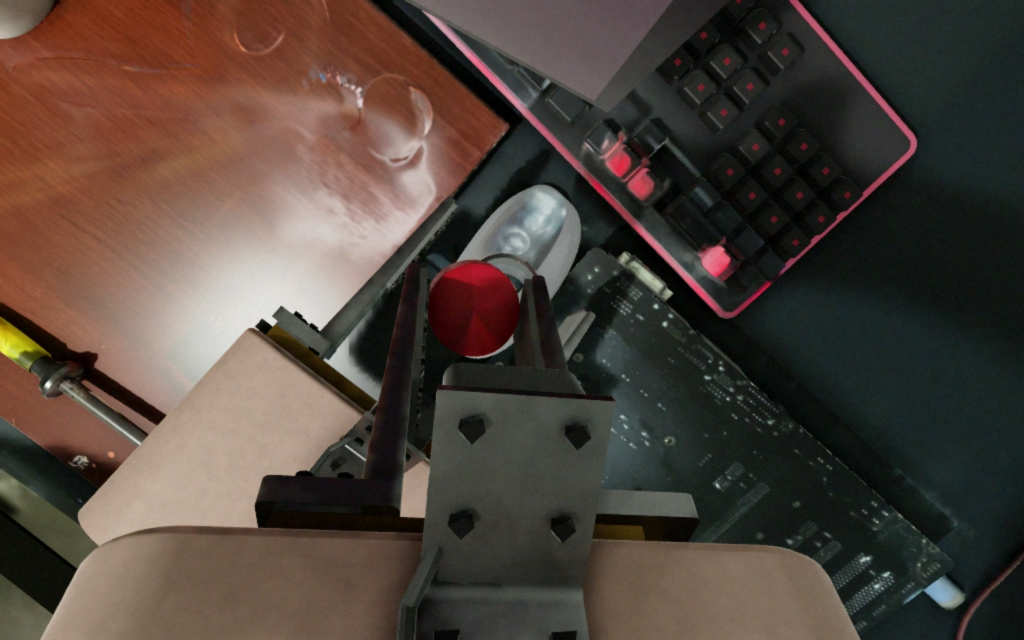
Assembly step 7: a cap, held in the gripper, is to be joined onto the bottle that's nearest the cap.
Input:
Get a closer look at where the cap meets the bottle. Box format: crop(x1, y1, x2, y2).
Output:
crop(360, 200, 580, 420)
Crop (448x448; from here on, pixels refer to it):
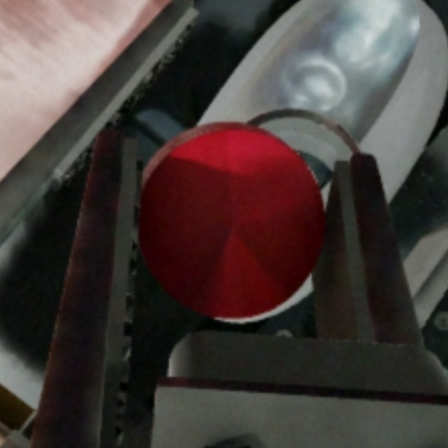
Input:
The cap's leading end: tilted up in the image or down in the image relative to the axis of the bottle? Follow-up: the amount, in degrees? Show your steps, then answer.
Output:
Leading end at (226, 212)
10 mm back along its center line: (229, 219)
If it were straight, that would be at (220, 224)
The difference has a component of 4.3 px up in the image
At about 6.13 px/mm, that's 4.3 / 6.13 = 0.7 mm
Its rear end leans asin(0.7 / 10) = 4° that way, so its leading end points down in the image
So: down, 4°
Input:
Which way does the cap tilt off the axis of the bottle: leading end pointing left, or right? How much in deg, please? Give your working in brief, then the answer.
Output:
Leading end at (226, 212)
10 mm back along its center line: (229, 219)
If it were straight, that would be at (220, 224)
The difference has a component of 9.2 px right
At about 6.24 px/mm, that's 9.2 / 6.24 = 1.5 mm
Its rear end leans asin(1.5 / 10) = 9° that way, so its leading end points left
So: left, 9°
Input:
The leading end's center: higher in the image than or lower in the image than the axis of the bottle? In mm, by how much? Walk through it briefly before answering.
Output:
Leading end at (226, 212), bottle at (287, 204)
Gap along the axis ≈ 5.2 mm
Pushed straight on, it lands at (228, 206)
Its miss has a component of 2.8 px down in the image
Scale that way ≈ 5.74 px/mm
Offset = 2.8 / 5.74 = 0.5 mm
So: lower, 0.5 mm
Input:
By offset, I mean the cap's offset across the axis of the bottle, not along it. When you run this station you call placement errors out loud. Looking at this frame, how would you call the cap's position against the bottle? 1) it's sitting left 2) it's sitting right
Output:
1
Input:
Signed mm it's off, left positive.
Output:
10.1 mm
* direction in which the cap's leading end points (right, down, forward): [-0.12, -0.14, 0.98]
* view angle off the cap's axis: 8°
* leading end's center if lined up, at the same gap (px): (286, 209)
